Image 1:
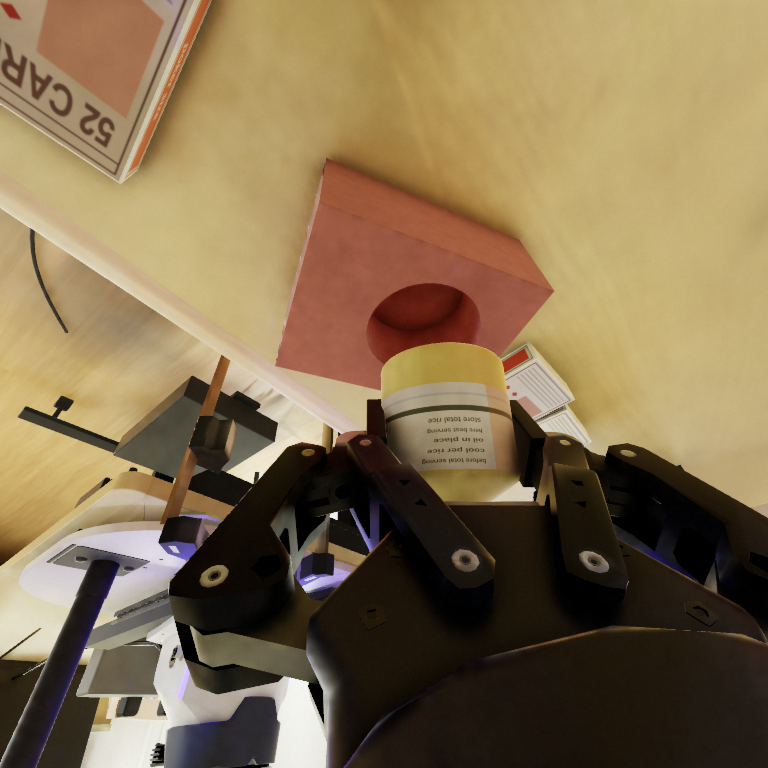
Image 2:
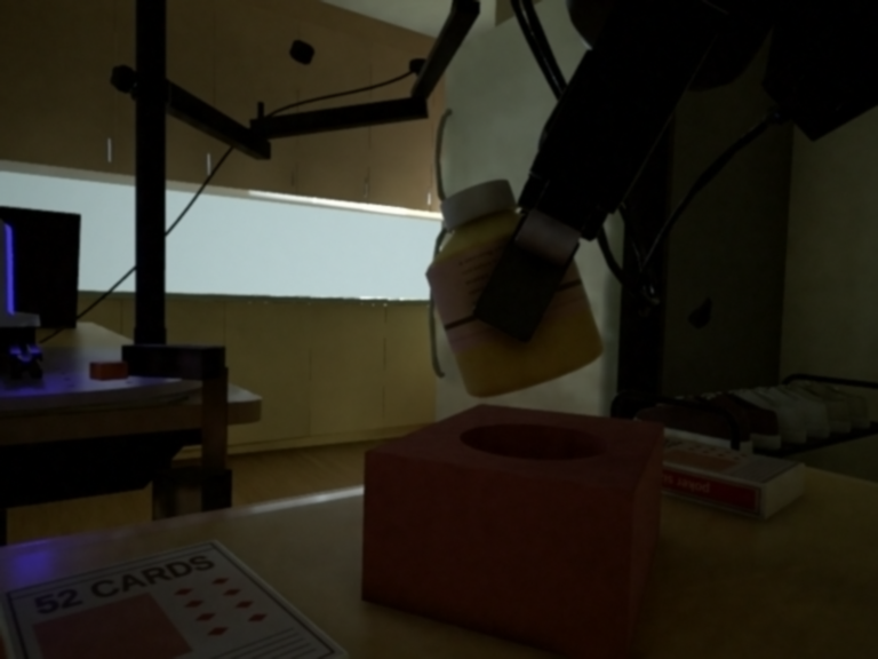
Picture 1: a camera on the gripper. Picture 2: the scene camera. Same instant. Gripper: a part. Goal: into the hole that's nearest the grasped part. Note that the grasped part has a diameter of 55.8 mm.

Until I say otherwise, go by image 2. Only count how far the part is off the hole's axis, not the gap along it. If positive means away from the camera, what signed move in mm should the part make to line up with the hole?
+4.2 mm

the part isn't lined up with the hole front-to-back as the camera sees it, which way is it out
forward, toward the camera

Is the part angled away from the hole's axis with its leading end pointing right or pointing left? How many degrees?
right, 21 degrees

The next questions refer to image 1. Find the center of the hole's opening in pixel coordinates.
x=423, y=333

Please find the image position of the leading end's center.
x=440, y=367

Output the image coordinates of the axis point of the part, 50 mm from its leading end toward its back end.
x=449, y=478

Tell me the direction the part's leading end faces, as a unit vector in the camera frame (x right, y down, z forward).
[-0.01, -0.92, 0.39]

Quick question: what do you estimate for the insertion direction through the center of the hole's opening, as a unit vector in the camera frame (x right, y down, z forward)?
[-0.06, -0.72, 0.69]

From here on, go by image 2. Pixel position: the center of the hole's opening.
x=533, y=439

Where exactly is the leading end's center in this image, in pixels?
x=536, y=377

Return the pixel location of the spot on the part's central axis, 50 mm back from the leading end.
x=494, y=253

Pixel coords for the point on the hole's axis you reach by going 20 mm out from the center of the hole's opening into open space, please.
x=535, y=388

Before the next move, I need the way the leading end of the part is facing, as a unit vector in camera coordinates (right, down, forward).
[0.32, 0.95, -0.01]

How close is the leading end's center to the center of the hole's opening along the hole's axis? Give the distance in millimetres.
25.2 mm

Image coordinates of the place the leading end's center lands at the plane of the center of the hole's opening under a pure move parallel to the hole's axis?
x=534, y=442

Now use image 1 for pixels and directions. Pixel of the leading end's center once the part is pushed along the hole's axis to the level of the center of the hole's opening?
x=432, y=333

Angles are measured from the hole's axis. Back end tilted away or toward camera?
away

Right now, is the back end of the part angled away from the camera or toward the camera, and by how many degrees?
Away from the camera, 19 degrees

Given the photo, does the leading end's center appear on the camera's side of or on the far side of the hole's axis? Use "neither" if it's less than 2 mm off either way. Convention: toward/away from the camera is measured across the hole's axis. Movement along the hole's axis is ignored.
neither
